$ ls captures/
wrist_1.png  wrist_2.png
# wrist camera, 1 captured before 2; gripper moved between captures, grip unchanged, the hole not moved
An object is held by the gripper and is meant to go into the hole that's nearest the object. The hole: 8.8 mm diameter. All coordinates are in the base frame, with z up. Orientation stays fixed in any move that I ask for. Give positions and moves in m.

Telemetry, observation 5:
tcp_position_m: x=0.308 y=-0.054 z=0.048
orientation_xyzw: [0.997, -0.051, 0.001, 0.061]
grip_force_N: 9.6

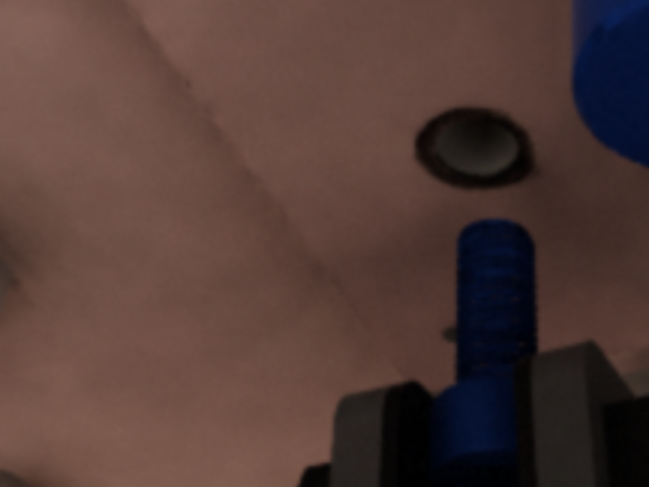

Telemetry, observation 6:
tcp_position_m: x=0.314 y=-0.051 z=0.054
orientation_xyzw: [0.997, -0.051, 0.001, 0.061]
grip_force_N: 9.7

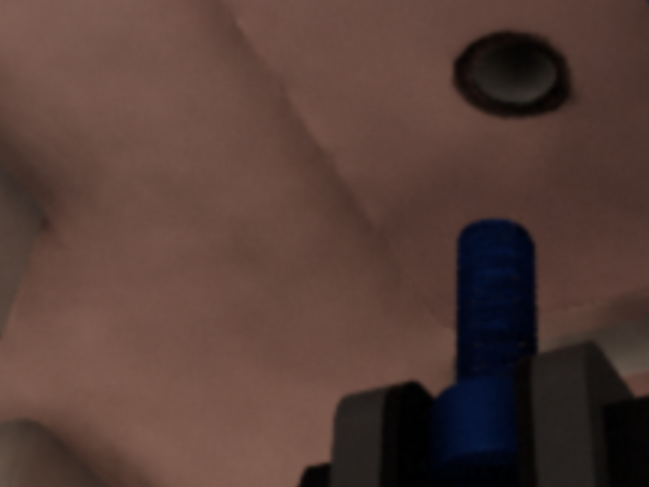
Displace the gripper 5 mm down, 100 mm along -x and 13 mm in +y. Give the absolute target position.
x=0.214 y=-0.038 z=0.049
